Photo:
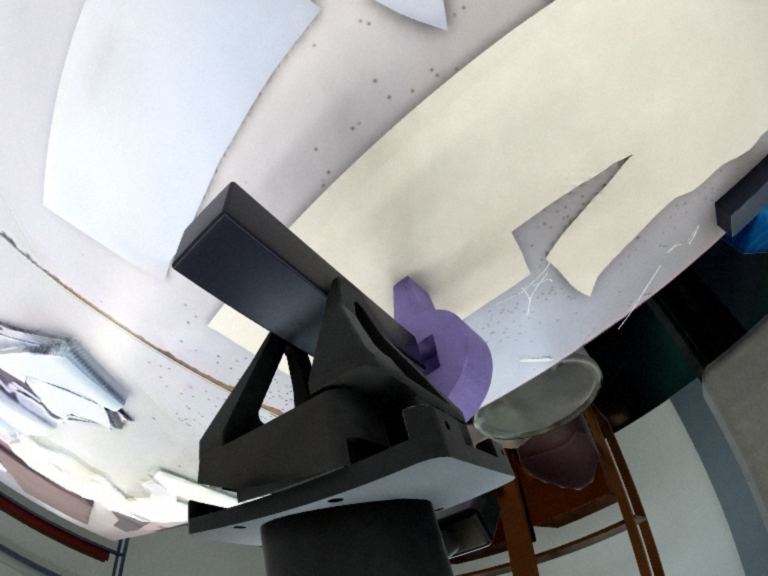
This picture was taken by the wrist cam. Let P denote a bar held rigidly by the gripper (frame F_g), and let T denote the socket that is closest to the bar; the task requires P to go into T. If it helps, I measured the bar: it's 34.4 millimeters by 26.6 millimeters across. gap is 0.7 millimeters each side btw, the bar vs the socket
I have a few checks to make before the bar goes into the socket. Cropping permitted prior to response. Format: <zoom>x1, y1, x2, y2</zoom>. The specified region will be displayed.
<zoom>220, 190, 510, 480</zoom>
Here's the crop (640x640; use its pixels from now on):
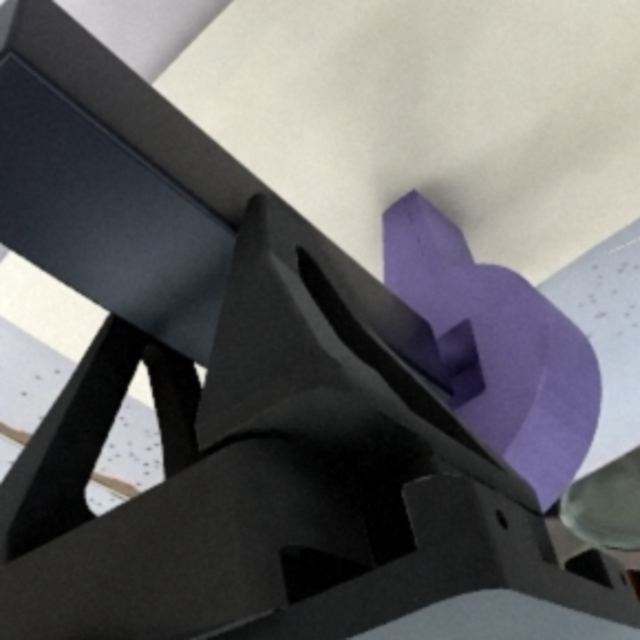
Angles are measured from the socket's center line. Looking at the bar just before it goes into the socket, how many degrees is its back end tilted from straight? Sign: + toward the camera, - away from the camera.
+13°
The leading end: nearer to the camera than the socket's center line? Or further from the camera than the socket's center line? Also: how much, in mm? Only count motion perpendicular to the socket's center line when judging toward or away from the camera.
4 mm further
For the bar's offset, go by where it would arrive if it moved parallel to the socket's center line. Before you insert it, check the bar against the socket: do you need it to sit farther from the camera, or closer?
Closer
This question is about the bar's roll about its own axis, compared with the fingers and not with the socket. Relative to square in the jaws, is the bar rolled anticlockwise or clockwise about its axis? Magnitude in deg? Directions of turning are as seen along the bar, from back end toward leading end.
0°
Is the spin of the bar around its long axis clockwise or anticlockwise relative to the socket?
anticlockwise
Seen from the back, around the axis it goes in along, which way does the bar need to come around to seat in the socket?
Clockwise
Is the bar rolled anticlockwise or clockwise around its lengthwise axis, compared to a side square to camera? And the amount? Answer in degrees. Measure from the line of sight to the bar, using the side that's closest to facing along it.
32° clockwise
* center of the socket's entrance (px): (428, 383)
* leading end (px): (393, 388)
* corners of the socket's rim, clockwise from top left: (377, 377), (469, 316), (486, 390), (385, 451)
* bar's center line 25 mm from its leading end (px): (343, 353)
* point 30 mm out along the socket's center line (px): (355, 334)
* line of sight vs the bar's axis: 40°
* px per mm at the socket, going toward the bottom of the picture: 3.5
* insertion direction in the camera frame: [0.68, 0.55, 0.48]
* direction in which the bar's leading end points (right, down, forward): [0.56, 0.51, 0.65]
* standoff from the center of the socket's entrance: 7 mm
